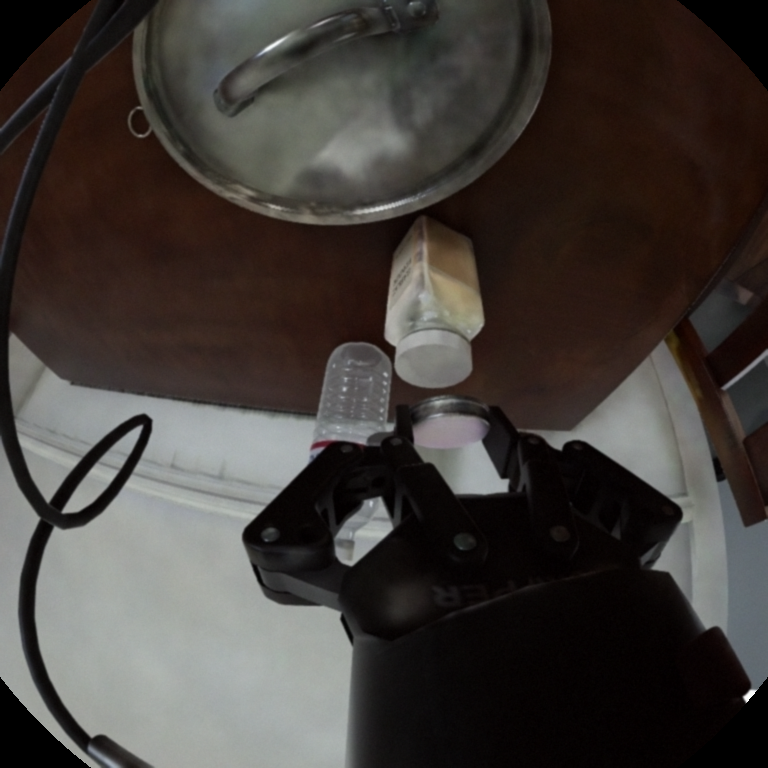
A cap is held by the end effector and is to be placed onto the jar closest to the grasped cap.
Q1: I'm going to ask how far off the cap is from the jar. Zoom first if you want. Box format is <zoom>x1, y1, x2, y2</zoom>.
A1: <zoom>360, 320, 530, 490</zoom>
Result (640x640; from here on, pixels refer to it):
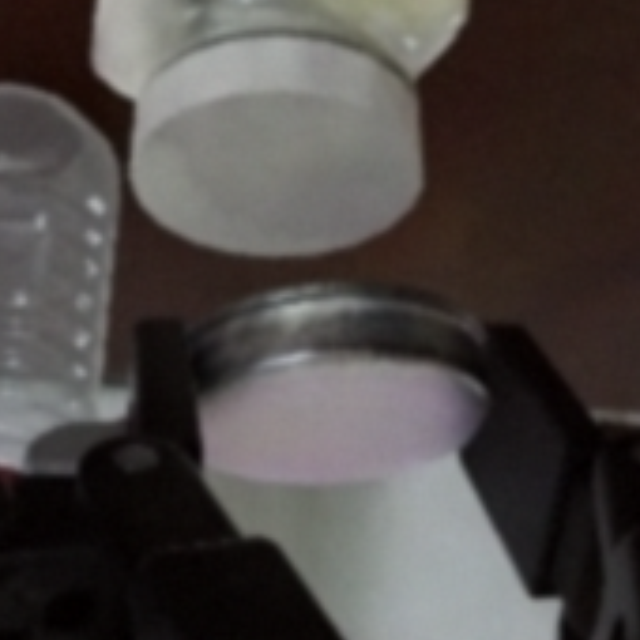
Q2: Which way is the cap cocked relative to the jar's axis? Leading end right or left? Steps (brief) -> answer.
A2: Leading end at [328, 359]
10 mm back along its center line: [333, 426]
If it were straight, that would be at [329, 425]
The difference has a component of 4.0 px right
At about 7.43 px/mm, that's 4.0 / 7.43 = 0.5 mm
Its tail end leans asin(0.5 / 10) = 3° that way, so its leading end points left
Answer: left
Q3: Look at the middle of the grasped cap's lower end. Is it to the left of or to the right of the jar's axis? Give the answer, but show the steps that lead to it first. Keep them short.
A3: Leading end at [328, 359], jar at [277, 181]
Gap along the axis ≈ 16.3 mm
Pushed straight on, it lands at [327, 257]
Its miss has a component of 49.9 px right
Scale that way ≈ 7.25 px/mm
Offset = 49.9 / 7.25 = 6.9 mm
Answer: right
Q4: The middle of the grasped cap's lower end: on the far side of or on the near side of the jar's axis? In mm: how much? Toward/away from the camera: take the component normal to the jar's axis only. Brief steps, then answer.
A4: Leading end at [328, 359], jar at [277, 181]
Gap along the axis ≈ 16.3 mm
Pushed straight on, it lands at [327, 257]
Its miss has a component of 75.3 px to the far side
Scale that way ≈ 3.9 px/mm
Offset = 75.3 / 3.9 = 19.3 mm
Answer: far side, 19.3 mm
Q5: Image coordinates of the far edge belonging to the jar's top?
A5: [280, 257]
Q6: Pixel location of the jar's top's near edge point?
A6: [272, 90]
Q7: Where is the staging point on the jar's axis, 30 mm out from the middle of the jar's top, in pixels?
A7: [275, 390]
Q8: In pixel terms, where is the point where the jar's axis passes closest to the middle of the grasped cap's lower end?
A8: [276, 290]
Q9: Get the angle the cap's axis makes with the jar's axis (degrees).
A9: 3°
